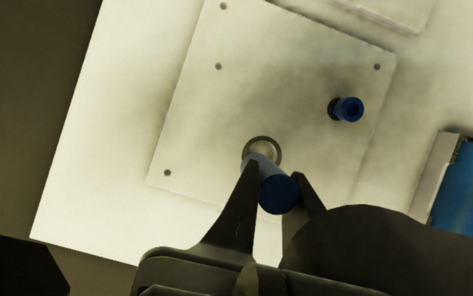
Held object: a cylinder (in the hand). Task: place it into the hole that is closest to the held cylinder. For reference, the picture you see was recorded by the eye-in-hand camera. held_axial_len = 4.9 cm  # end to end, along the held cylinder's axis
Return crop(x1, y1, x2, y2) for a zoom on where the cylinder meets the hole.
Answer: crop(200, 110, 300, 210)
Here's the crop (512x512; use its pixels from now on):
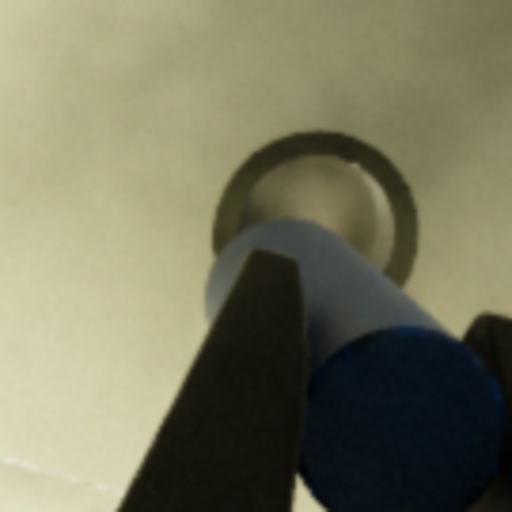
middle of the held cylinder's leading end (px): (285, 298)
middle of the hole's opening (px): (316, 235)
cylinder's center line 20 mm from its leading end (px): (325, 345)
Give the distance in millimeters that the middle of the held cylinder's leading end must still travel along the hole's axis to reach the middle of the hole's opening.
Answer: Unclear from nearly end-on: roughly 0 to 20 mm. A side view would settle it.
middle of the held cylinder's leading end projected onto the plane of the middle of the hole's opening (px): (255, 272)
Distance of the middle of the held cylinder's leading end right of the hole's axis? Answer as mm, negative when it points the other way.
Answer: -6.6
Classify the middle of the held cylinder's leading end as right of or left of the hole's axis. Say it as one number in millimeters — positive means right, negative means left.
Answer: -6.6
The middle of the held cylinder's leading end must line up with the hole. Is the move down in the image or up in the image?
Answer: up
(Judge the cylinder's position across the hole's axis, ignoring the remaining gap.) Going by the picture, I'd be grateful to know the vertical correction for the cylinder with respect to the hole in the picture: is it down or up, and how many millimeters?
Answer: Up, 3.7 mm
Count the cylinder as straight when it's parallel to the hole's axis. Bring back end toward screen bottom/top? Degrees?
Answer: Toward screen top, 2°
